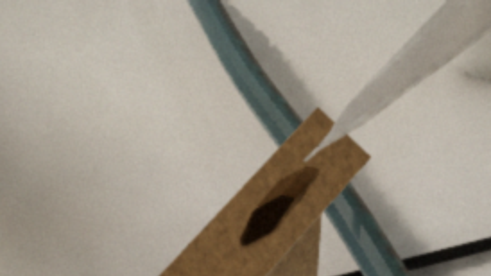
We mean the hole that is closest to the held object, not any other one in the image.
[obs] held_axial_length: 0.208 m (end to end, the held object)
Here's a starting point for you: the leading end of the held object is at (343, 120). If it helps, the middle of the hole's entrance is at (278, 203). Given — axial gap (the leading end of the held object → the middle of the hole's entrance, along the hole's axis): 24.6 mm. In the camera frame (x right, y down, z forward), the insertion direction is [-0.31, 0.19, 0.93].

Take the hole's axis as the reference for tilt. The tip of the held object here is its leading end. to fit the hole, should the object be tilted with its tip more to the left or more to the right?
right

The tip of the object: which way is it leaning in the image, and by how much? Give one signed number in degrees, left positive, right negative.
3°

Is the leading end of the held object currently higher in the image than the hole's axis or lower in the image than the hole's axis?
Higher

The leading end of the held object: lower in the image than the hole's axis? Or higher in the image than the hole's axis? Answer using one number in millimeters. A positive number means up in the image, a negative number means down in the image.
3.4

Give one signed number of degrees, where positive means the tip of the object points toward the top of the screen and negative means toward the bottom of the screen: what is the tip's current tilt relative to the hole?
3

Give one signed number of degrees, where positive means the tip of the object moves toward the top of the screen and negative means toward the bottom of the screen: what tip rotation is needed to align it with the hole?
-3
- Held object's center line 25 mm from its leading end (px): (434, 40)
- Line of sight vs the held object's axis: 30°
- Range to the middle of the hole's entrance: 14.9 cm
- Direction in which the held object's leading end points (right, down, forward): [-0.36, 0.14, 0.92]
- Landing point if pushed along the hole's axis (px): (289, 182)
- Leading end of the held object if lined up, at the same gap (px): (330, 144)
